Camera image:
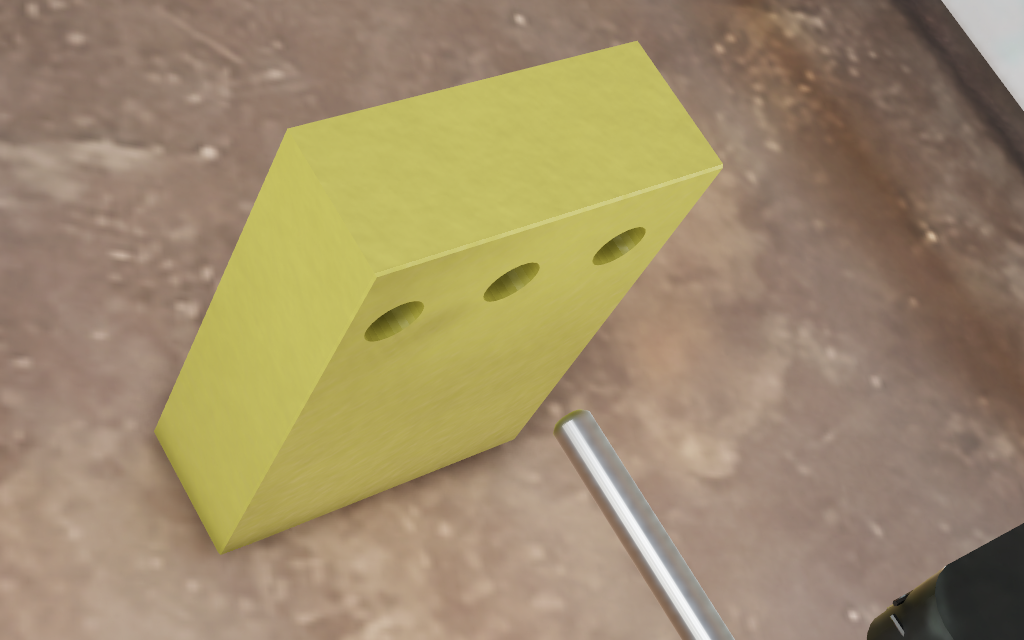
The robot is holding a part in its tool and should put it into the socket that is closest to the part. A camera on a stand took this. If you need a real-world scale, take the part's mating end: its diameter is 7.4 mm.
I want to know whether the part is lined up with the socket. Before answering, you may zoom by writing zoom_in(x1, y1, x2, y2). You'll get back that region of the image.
zoom_in(410, 220, 810, 620)
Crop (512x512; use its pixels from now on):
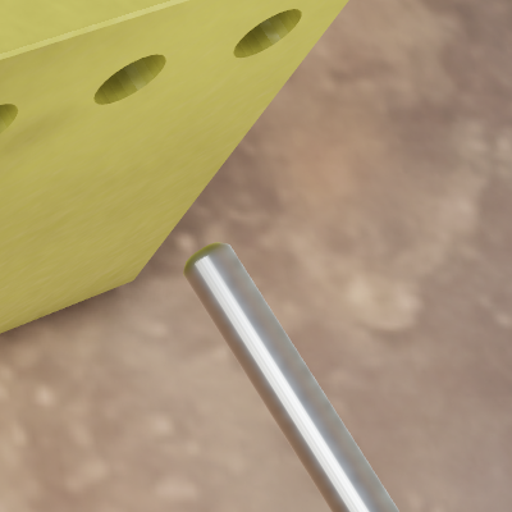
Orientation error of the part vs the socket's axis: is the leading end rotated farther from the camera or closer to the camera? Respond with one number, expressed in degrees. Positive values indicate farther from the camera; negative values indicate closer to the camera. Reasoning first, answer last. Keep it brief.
Leading end at [202, 253]
30 mm back along its center line: [322, 443]
If it were straight, that would be at [321, 443]
The difference has a component of 0.4 px farther from the camera
At about 1.23 px/mm, that's 0.4 / 1.23 = 0.3 mm
Its tail end leans asin(0.3 / 30) = 1° that way, so its leading end points closer to the camera
Answer: -1
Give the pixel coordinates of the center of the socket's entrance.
[130, 79]
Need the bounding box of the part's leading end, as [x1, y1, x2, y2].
[178, 237, 226, 269]
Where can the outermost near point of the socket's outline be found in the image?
[122, 67]
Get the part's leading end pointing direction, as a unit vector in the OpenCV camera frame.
[-0.51, -0.81, 0.30]
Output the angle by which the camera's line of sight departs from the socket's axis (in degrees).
71
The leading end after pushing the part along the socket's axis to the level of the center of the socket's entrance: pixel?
[102, 92]
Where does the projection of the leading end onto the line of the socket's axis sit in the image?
[230, 239]
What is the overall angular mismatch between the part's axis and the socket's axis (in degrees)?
1
